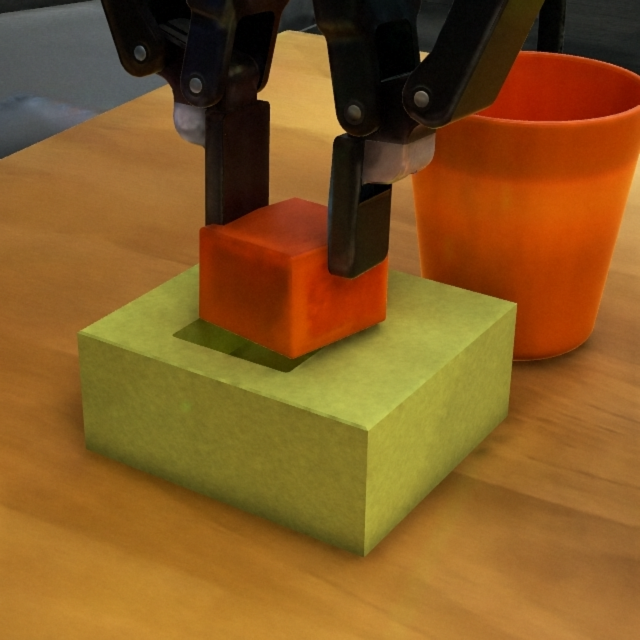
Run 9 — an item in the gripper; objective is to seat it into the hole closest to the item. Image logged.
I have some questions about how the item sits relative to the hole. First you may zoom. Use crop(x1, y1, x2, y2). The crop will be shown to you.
crop(50, 110, 440, 500)
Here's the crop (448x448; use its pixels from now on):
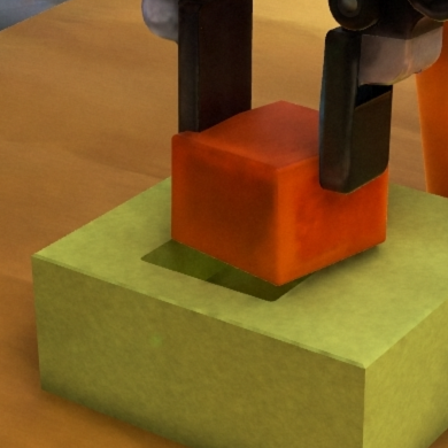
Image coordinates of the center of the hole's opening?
[250, 249]
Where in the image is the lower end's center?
[278, 241]
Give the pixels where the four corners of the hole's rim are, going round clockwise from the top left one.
[138, 259], [230, 202], [359, 240], [273, 303]
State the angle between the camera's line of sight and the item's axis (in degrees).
66
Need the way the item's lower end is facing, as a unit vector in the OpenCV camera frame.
[-0.01, 0.91, 0.41]
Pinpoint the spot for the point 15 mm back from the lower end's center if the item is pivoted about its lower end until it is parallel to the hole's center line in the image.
[278, 184]
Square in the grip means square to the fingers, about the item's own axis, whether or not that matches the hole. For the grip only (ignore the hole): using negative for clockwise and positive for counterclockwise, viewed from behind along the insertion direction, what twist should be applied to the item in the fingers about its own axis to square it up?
13°
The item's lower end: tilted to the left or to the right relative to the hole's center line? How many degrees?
0°
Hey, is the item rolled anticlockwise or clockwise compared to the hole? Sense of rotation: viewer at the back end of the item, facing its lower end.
Clockwise
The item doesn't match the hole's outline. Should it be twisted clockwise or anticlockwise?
anticlockwise
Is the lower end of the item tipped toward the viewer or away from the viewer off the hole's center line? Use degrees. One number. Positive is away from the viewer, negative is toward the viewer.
-3
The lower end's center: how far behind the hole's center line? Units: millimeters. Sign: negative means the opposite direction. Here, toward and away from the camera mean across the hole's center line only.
1.8
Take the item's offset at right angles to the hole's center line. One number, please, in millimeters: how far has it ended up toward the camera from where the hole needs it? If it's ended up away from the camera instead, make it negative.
-1.8 mm
